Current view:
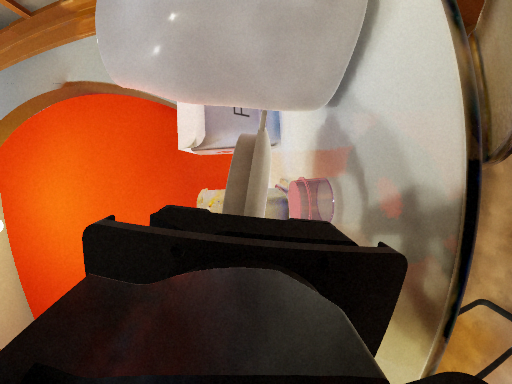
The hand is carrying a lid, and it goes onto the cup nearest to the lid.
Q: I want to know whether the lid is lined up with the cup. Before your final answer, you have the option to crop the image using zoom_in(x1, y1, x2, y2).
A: zoom_in(180, 100, 370, 290)
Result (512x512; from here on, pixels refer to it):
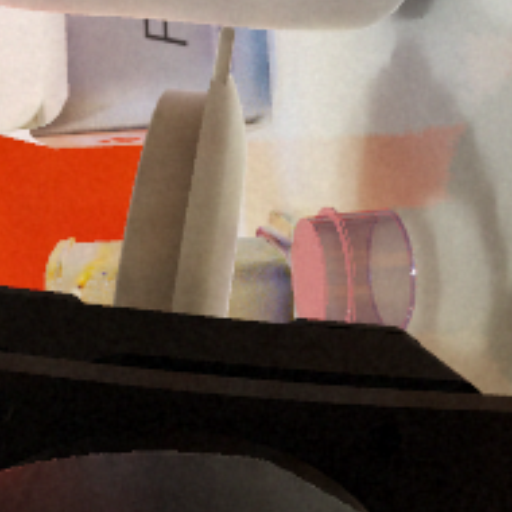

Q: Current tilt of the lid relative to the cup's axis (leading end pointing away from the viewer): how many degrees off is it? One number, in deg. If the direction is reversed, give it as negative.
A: -6

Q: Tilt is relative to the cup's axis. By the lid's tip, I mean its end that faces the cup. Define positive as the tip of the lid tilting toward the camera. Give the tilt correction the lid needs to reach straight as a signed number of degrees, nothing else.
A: -6

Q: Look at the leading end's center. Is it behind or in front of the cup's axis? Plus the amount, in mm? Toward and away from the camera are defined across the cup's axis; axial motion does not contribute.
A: Can't tell exactly from this view: probably between 13.0 mm in front and 2.0 mm behind. I'd look again from closer, or from another side.

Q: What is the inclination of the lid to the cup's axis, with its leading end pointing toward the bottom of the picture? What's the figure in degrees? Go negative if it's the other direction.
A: 13

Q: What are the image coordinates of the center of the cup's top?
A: (306, 279)

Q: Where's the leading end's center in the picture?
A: (222, 301)

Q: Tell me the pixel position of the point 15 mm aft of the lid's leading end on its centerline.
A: (174, 294)

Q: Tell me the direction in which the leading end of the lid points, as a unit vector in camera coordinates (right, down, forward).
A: [0.99, 0.15, -0.01]

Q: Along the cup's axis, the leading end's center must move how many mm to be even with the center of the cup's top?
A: 28.1 mm

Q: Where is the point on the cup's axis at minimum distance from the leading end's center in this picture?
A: (220, 286)

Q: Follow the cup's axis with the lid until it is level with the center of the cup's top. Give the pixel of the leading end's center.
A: (310, 294)

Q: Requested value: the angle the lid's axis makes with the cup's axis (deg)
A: 14

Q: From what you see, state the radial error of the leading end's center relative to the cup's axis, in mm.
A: 5.8
